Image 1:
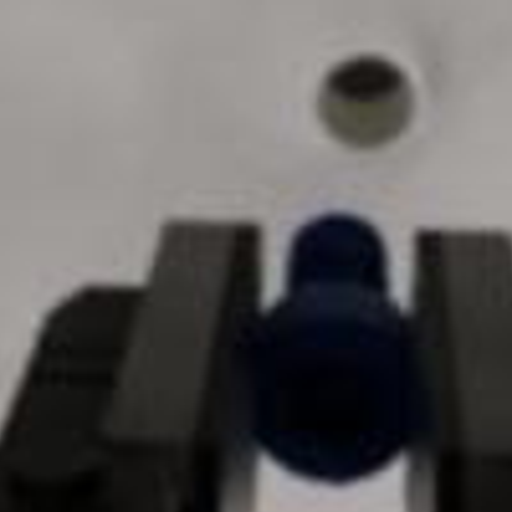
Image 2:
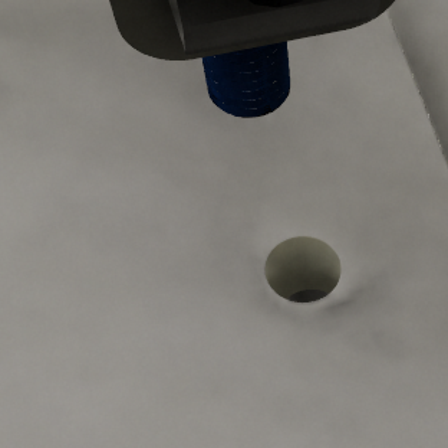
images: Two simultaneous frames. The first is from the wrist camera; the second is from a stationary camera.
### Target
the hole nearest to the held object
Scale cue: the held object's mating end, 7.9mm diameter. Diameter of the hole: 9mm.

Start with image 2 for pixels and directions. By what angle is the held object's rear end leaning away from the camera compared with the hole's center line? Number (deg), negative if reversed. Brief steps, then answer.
If it were straight, the held object would be seen about 38° from end-on
It's seen about 39° from end-on
Its rear end leans 39 - 38 = 1° away from the camera, so its leading end points towards the camera
So: 1

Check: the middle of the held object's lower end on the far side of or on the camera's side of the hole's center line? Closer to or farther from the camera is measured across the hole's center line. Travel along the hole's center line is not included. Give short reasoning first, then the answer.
Image 2: leading end at [249, 85], hole at [303, 268]
Image 1: leading end at [337, 256], hole at [365, 103]
Let g be the gap along the axis, d the offset away from image 2's camera, and s the offset to the right in image 2
s ≈ -2.2 mm
In image 2 it looks 18.0 mm out along the axis: 0.5 g + 0.87 d + 0.01 s = 18.0
In image 1 it looks -2.8 mm across the axis (right is positive): -0.98 d + 0.19 s = -2.8
Solving: g = 31.8 mm, d = 2.4 mm
So: far side
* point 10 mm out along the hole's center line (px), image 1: [367, 140]
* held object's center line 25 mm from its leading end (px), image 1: [334, 386]
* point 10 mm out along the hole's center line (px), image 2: [296, 224]
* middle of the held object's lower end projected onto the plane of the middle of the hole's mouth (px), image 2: [282, 254]
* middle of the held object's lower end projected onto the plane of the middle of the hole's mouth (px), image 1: [337, 121]

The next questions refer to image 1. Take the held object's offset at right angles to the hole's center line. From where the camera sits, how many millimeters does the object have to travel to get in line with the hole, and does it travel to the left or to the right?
2.7 mm, to the right
